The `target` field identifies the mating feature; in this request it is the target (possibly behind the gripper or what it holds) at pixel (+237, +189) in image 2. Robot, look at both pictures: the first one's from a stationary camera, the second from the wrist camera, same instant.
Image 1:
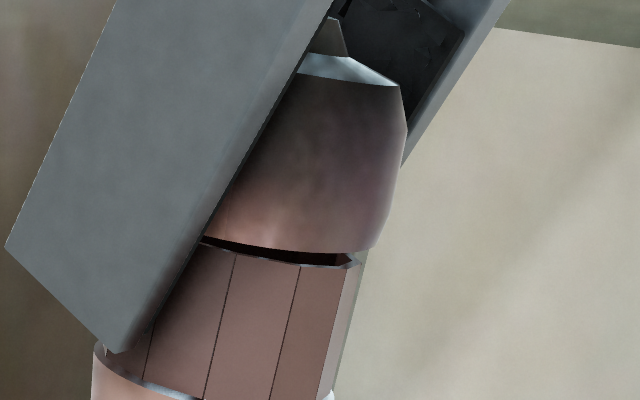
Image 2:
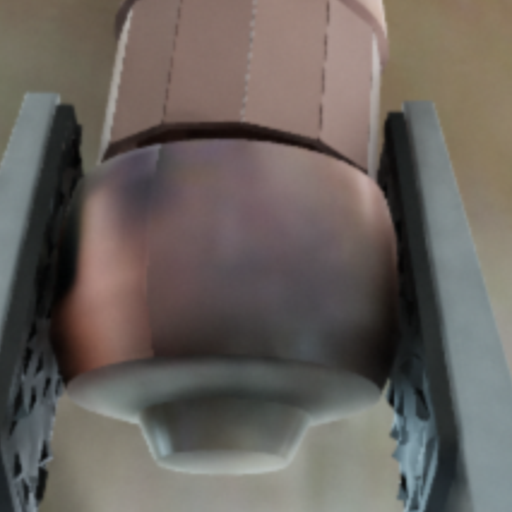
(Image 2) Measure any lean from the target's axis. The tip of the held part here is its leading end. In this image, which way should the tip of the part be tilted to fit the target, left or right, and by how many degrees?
Right, 4 degrees
